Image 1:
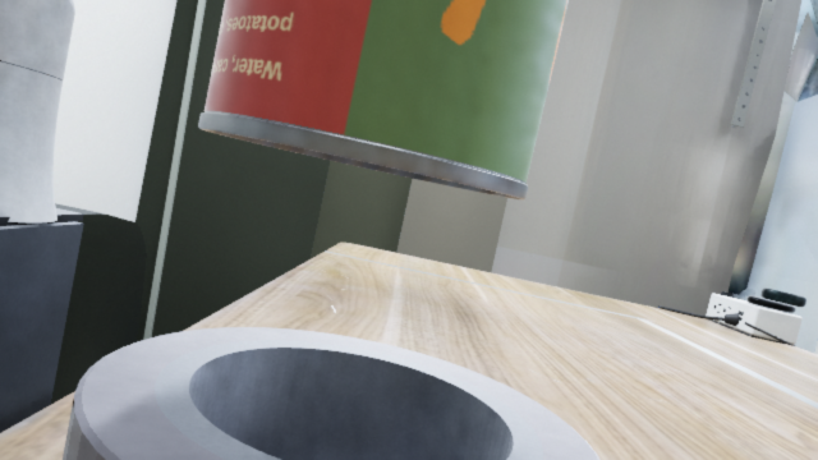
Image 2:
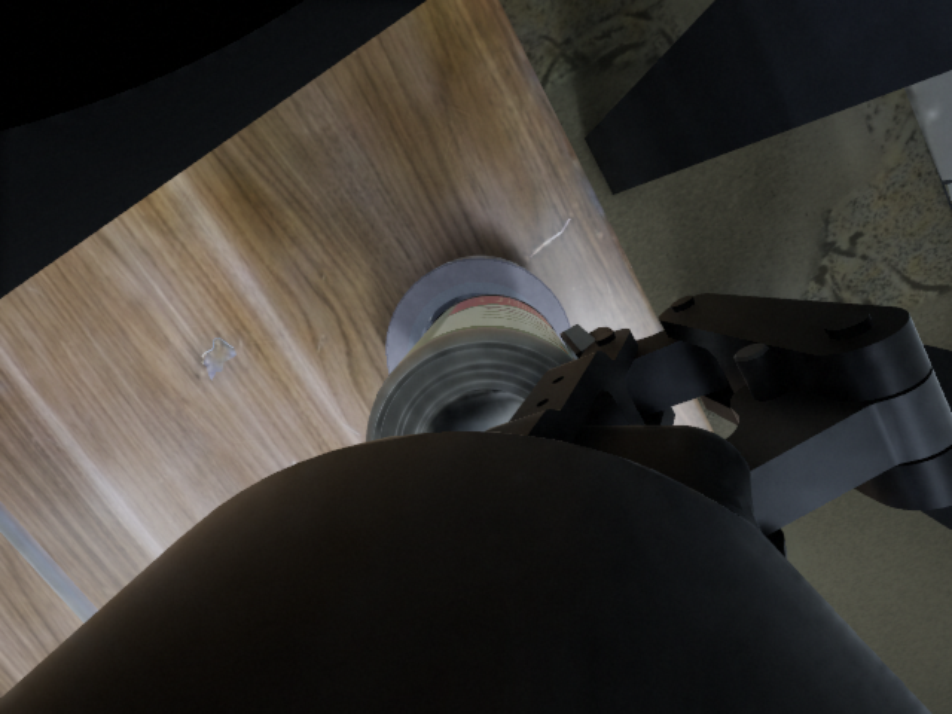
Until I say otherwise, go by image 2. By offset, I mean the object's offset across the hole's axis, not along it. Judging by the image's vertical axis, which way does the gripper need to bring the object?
Down
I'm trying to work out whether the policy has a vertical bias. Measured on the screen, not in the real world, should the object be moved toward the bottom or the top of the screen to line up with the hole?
Bottom
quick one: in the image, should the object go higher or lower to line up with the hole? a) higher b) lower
b
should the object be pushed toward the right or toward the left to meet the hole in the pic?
toward the left
